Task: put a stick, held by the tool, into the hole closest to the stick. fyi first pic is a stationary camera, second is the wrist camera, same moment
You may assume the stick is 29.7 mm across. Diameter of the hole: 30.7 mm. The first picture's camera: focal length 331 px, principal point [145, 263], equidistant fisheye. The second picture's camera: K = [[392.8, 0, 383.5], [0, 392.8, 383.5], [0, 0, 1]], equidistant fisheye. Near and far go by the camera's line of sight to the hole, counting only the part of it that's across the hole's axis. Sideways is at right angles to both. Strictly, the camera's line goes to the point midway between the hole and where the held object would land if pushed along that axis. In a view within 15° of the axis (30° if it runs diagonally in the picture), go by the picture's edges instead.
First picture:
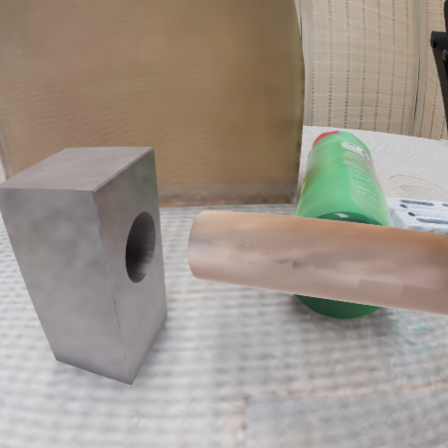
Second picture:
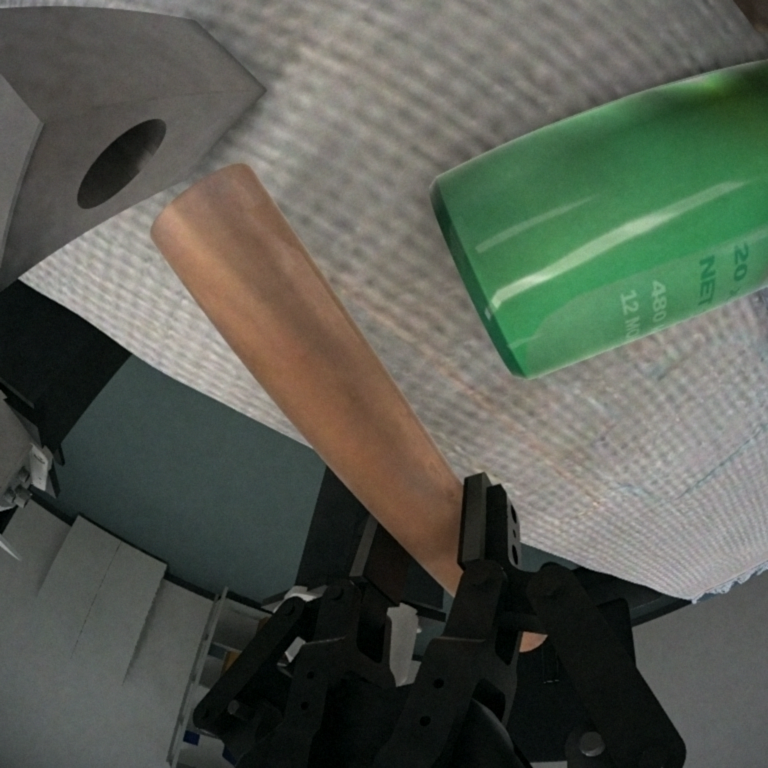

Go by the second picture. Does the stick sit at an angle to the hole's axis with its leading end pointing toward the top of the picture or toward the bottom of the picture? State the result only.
Up

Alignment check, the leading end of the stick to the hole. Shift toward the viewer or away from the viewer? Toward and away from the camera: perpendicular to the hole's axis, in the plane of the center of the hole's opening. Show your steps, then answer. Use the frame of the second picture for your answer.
The second picture: leading end at [196, 197], hole at [122, 164]
The first picture: leading end at [200, 244], hole at [141, 247]
Let g be the gap along the axis, d the offset away from the second picture's camera, and s the offset downward in the second picture
s ≈ -7.8 mm
In the second picture it looks 19.3 mm out along the axis: 0.92 g + 0.38 d + 0.01 s = 19.3
In the first picture it looks -4.7 mm across the axis (down is positive): 1.0 d - 0.02 s = -4.7
Solving: g = 23.1 mm, d = -4.9 mm
So: Away
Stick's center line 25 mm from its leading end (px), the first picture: [258, 250]
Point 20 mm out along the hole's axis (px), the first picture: [187, 253]
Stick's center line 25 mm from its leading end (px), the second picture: [252, 277]
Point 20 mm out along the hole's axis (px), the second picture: [169, 213]
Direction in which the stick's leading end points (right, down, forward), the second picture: [-0.51, -0.75, -0.42]
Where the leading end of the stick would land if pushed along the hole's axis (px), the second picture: [139, 137]
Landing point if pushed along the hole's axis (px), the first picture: [150, 237]

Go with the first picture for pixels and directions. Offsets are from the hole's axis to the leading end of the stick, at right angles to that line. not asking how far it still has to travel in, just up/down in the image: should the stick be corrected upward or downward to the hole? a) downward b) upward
a

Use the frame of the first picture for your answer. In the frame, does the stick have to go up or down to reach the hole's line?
It has to go down in the frame.
